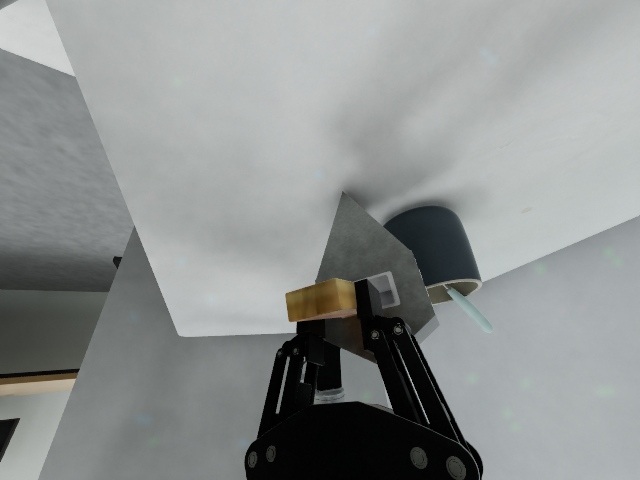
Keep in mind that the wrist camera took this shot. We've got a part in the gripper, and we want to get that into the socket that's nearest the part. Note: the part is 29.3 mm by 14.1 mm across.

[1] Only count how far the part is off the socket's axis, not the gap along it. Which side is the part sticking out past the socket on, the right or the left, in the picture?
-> left

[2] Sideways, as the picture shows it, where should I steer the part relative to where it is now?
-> Further right

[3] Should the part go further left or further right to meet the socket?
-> right

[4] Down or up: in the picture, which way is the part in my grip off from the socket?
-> down

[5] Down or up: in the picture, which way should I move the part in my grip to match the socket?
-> up

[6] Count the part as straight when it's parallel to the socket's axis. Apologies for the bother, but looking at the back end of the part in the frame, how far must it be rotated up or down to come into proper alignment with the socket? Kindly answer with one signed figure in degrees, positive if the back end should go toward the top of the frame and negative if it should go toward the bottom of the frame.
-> +11°

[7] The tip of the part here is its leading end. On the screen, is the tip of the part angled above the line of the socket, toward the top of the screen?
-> Yes

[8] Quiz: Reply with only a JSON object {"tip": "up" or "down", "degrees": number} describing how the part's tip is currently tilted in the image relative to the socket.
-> {"tip": "up", "degrees": 11}

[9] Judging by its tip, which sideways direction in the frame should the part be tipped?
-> Left

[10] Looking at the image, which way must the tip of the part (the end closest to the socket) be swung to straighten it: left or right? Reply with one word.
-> left
